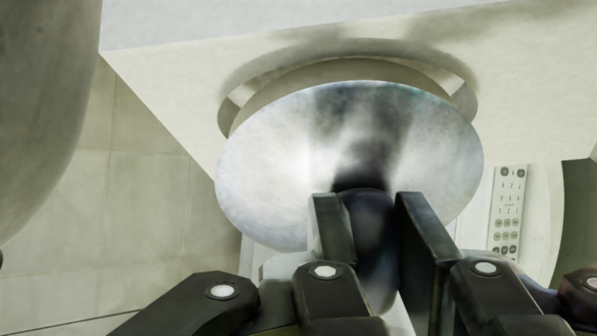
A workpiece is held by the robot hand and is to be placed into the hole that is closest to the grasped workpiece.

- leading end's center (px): (344, 149)
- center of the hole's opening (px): (346, 120)
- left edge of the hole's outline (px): (219, 128)
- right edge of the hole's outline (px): (476, 113)
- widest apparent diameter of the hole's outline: 261 px
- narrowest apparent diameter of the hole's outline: 110 px
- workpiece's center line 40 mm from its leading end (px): (359, 265)
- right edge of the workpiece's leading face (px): (461, 138)
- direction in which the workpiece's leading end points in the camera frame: [-0.05, -0.74, 0.67]
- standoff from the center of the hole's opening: 13 mm
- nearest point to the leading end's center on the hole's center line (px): (348, 161)
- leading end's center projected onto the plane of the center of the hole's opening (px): (342, 107)

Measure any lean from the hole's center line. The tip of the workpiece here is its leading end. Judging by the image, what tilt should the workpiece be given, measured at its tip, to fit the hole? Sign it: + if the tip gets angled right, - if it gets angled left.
3°

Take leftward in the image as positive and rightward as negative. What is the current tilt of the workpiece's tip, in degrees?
3°

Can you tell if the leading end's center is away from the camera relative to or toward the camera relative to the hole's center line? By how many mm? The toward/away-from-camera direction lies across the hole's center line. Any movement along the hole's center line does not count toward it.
toward, 9 mm

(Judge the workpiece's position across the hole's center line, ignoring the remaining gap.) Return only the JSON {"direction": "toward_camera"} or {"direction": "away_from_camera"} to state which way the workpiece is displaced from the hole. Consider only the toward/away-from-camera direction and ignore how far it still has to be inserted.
{"direction": "toward_camera"}

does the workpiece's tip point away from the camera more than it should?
yes
